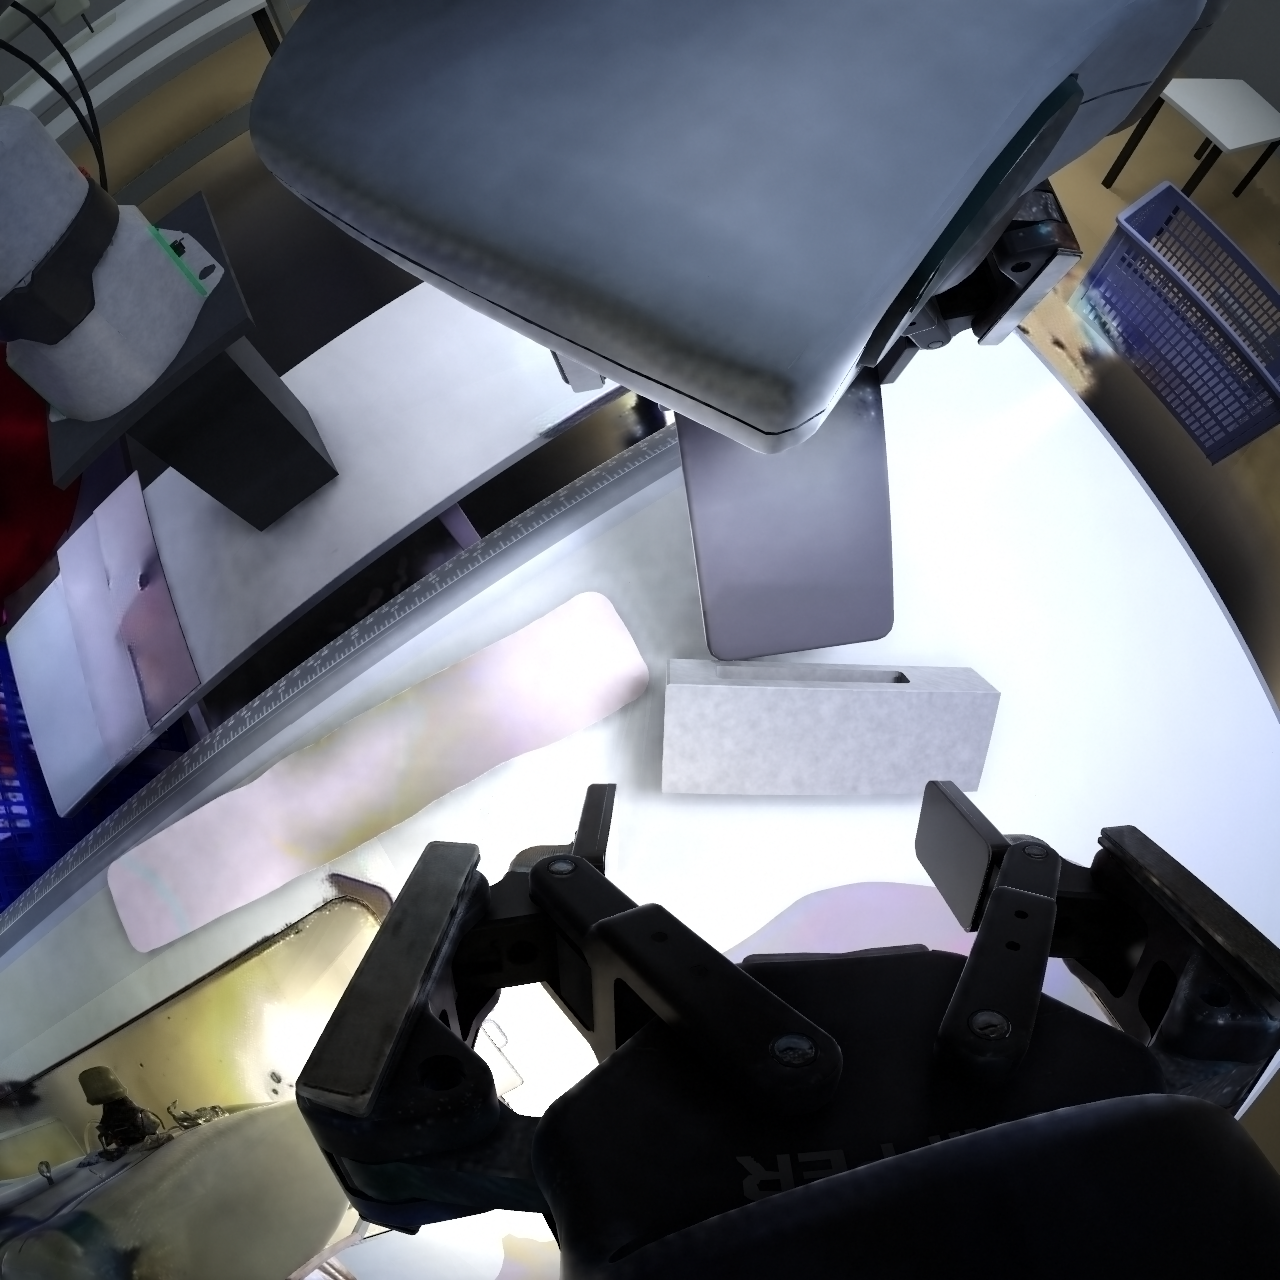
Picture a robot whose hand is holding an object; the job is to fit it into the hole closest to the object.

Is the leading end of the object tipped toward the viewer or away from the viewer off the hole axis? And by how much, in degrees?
away, 6.5°
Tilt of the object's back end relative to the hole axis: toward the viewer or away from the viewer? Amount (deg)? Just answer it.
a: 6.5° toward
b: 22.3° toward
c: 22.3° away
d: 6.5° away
a
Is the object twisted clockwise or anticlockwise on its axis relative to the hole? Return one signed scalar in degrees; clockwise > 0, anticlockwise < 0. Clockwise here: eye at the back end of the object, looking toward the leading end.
-0.9
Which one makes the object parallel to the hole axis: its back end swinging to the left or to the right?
right
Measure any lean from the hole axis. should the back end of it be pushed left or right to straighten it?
right
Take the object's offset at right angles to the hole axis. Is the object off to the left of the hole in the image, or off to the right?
It's off to the left.
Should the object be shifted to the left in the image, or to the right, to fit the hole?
It should be shifted to the right.
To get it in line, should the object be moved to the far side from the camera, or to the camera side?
To the camera side, 13.6 mm.
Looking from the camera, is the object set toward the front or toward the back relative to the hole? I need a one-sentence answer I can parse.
It is set toward the back.
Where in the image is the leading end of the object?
(801, 646)
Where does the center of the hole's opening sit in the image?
(814, 674)
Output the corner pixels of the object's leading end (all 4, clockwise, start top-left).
(715, 652), (878, 629), (887, 640), (718, 664)
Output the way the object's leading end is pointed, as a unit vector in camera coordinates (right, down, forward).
[0.15, 0.92, 0.37]
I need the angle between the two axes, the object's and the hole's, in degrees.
10.9°
